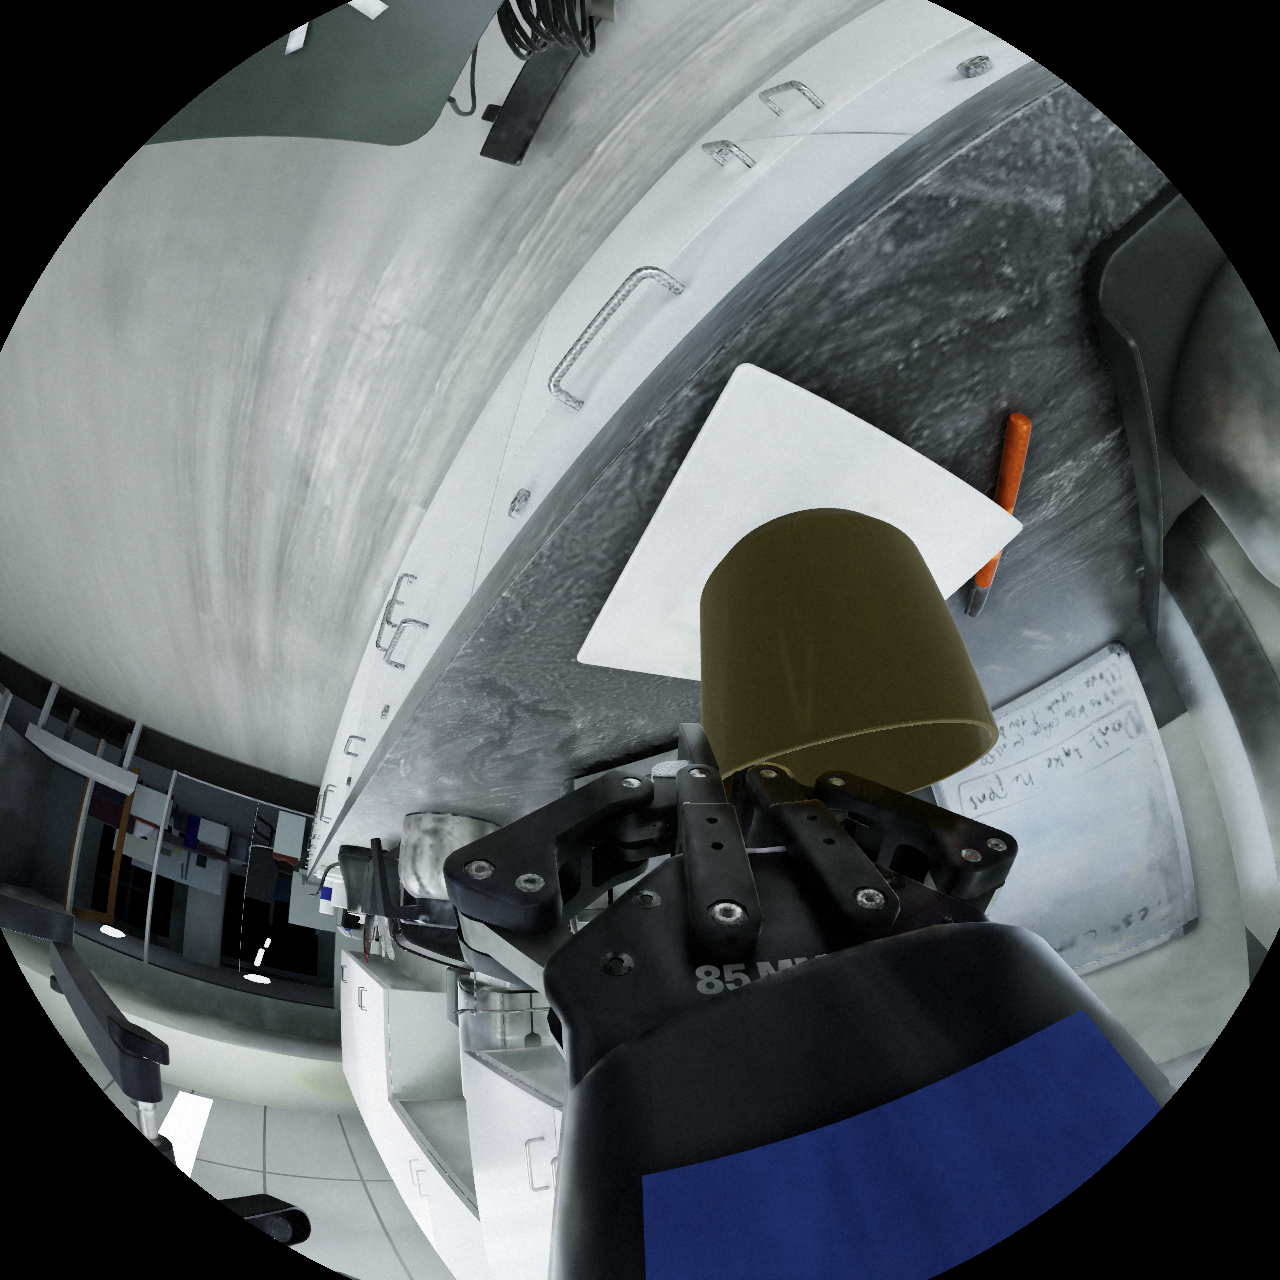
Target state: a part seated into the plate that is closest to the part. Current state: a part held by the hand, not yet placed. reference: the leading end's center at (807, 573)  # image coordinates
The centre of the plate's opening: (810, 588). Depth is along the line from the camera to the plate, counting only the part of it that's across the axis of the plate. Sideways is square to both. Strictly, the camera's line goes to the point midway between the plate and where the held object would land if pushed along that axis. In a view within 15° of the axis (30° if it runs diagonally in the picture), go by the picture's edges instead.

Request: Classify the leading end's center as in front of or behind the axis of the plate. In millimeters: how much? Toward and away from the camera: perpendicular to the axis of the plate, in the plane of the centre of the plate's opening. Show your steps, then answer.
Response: Leading end at (807, 573), plate at (810, 588)
Gap along the axis ≈ 11.2 mm
Pushed straight in, it lands at (801, 555)
Its miss has a component of 34.9 px toward the viewer
Scale that way ≈ 1.3 px/mm
Offset = 34.9 / 1.3 = 26.8 mm
Answer: in front, 26.8 mm

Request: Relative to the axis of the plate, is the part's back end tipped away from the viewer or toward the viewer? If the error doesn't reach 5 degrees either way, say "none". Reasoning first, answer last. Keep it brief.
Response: Leading end at (807, 573)
50 mm back along its center line: (832, 674)
If it were straight, that would be at (839, 671)
The difference has a component of 0.4 px away from the viewer
At about 1.14 px/mm, that's 0.4 / 1.14 = 0.4 mm
Its back end leans asin(0.4 / 50) = 0° that way
Answer: none

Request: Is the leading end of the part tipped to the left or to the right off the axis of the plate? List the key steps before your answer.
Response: Leading end at (807, 573)
50 mm back along its center line: (832, 674)
If it were straight, that would be at (839, 671)
The difference has a component of 7.5 px to the left
At about 2.55 px/mm, that's 7.5 / 2.55 = 2.9 mm
Its back end leans asin(2.9 / 50) = 3° that way, so its leading end points to the right
Answer: right
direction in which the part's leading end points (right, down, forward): [-0.01, -0.84, 0.53]
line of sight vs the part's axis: 53 degrees
